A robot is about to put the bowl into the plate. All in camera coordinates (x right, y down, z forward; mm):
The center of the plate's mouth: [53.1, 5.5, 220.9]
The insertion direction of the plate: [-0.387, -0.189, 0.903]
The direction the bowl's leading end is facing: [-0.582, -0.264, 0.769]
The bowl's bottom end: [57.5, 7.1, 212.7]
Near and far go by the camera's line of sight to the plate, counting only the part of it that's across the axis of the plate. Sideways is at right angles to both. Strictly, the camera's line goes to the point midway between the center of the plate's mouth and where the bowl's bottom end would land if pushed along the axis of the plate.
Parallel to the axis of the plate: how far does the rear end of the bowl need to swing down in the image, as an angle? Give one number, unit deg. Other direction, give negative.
-1
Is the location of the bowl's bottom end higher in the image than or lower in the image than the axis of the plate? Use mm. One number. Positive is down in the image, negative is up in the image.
-0.4
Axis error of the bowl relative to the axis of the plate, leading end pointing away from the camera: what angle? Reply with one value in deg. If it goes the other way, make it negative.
-14
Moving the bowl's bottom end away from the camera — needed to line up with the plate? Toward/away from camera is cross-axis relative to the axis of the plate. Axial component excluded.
no
